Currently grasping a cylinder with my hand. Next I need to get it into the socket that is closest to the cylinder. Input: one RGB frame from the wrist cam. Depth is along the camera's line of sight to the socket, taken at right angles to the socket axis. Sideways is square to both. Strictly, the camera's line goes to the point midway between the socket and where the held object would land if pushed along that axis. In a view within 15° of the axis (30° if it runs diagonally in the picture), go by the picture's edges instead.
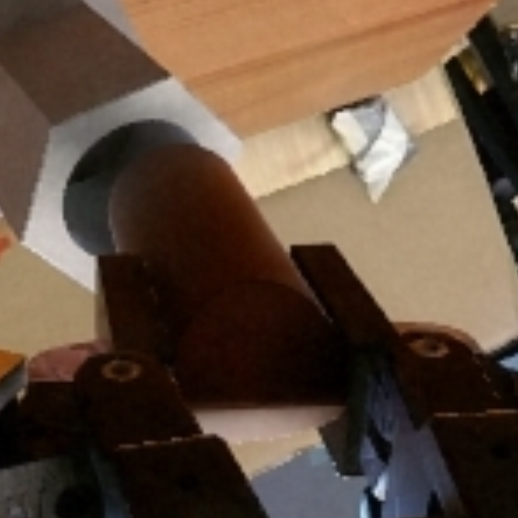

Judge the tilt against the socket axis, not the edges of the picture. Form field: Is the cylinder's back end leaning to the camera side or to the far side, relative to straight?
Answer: The back end leans 19.7° to the camera side.
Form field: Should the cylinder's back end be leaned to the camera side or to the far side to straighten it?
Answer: The back end should be leaned 19.7° to the far side.
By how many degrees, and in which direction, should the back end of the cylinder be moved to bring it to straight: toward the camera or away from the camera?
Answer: 19.7°, away from the camera
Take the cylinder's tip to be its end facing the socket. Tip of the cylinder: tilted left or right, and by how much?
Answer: Right by 7.5°
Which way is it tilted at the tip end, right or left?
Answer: right
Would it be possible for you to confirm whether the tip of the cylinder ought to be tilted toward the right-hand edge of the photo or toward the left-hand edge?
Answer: It ought to be tilted toward the left-hand edge.
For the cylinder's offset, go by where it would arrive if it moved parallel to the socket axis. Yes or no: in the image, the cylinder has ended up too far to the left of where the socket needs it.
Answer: No
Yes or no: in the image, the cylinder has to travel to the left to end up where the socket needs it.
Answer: Yes
